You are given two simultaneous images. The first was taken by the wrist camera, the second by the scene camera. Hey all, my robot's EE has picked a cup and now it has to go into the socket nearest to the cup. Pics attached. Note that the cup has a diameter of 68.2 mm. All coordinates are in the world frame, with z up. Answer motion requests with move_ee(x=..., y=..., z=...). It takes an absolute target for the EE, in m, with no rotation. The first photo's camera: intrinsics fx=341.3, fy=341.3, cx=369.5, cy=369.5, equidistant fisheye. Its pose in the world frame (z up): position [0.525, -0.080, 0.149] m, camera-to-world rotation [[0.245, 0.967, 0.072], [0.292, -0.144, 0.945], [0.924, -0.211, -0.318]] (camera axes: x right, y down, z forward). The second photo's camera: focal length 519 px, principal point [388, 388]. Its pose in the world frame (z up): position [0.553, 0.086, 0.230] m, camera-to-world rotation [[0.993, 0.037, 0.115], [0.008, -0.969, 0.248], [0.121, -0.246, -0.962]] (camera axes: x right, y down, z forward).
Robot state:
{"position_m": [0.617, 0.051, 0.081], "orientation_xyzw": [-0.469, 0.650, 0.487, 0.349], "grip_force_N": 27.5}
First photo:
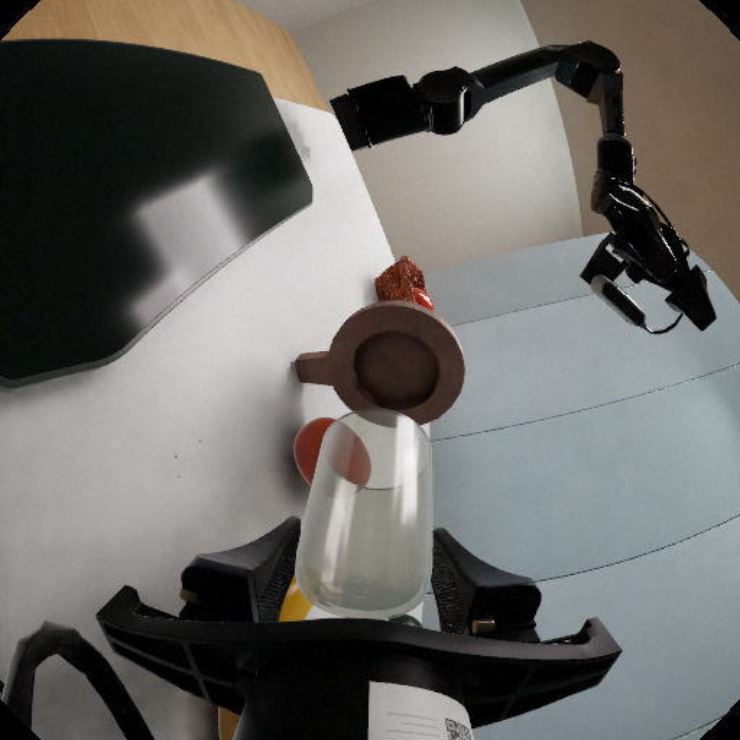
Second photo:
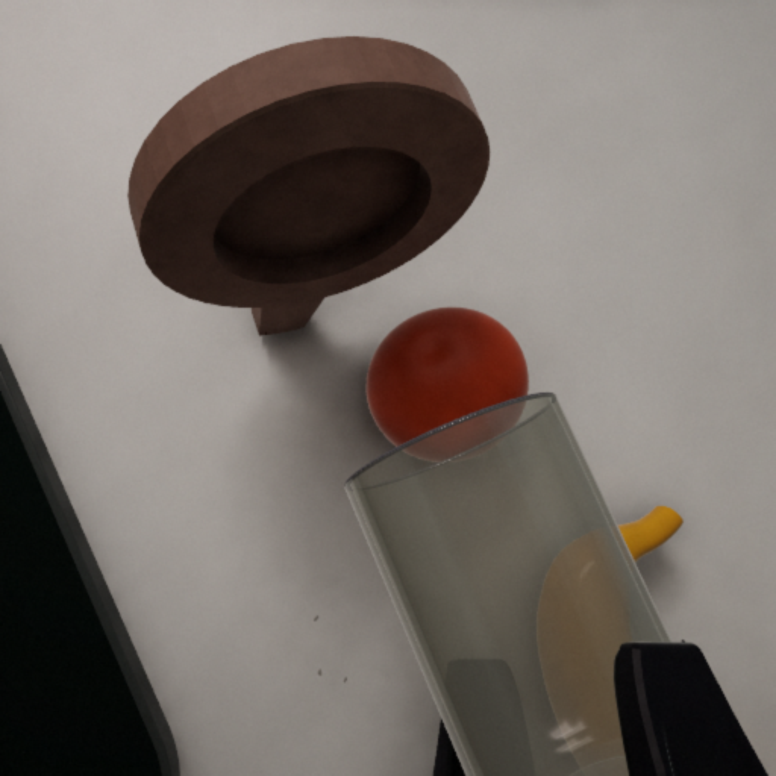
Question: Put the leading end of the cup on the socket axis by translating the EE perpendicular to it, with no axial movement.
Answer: move_ee(x=0.604, y=0.046, z=0.087)

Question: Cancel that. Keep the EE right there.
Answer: move_ee(x=0.617, y=0.051, z=0.081)
